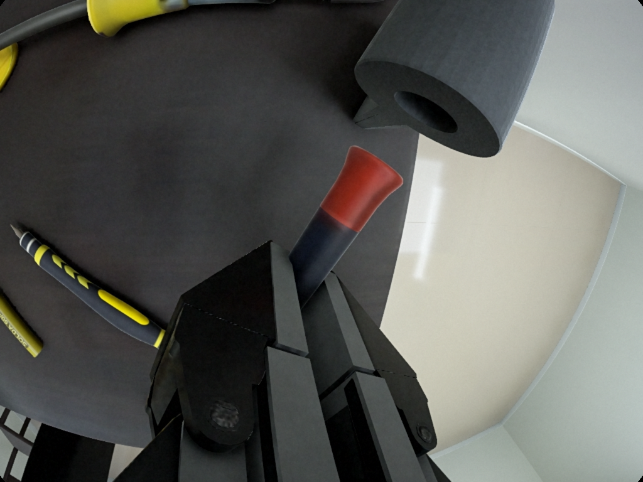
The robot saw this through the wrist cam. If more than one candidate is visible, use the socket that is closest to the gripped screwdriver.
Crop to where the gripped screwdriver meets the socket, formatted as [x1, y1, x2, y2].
[290, 0, 580, 290]
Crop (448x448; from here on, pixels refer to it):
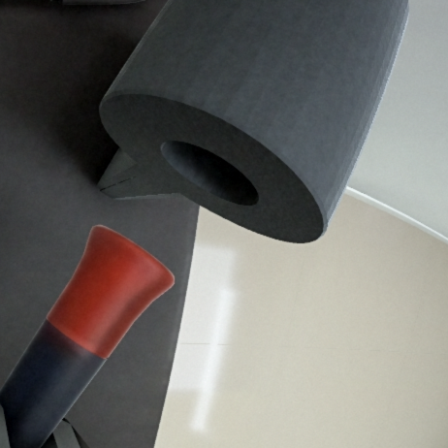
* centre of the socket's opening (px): (209, 174)
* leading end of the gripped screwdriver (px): (136, 251)
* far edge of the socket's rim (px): (200, 187)
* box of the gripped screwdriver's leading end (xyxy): [95, 222, 177, 279]
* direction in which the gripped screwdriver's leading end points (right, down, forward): [0.55, -0.80, -0.22]
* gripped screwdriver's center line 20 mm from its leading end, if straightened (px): (75, 354)

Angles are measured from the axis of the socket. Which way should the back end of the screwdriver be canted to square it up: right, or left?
It should be canted right.

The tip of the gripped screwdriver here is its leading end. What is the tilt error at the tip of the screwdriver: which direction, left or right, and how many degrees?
Right, 4°

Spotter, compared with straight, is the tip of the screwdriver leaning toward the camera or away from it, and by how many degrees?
Away from the camera, 2°

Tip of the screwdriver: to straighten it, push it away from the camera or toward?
Toward

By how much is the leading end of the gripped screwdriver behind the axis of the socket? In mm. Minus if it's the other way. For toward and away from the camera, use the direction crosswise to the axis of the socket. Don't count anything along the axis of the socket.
+0.2

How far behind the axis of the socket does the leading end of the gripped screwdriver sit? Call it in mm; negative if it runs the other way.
+0.2
